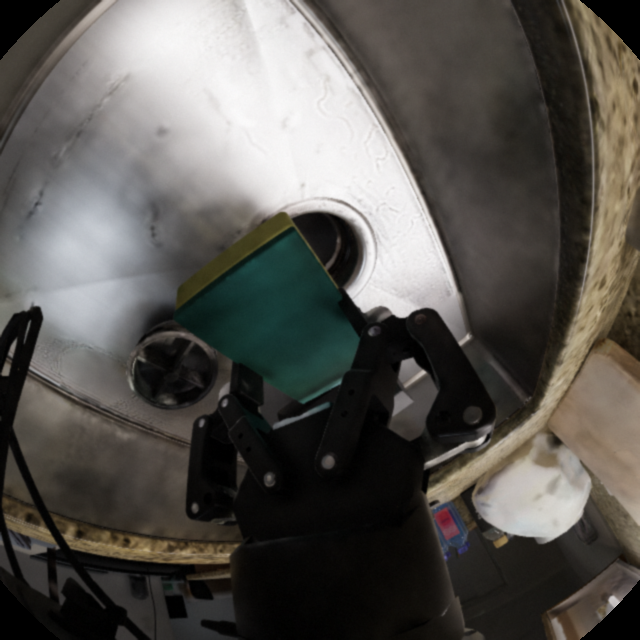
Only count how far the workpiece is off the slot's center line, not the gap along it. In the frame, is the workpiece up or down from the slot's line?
It's up from the line in the frame.
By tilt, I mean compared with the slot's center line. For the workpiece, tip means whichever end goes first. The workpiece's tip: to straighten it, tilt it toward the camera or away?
Toward, by 6.6°.
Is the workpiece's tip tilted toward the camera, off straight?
No.
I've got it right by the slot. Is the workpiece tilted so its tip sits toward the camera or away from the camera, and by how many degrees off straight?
Tip away from the camera, 6.6°
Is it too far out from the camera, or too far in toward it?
Too far in toward the camera, 9.2 mm.
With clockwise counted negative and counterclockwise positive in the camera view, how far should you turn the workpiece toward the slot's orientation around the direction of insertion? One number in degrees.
+3.7°
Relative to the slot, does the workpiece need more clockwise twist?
No.
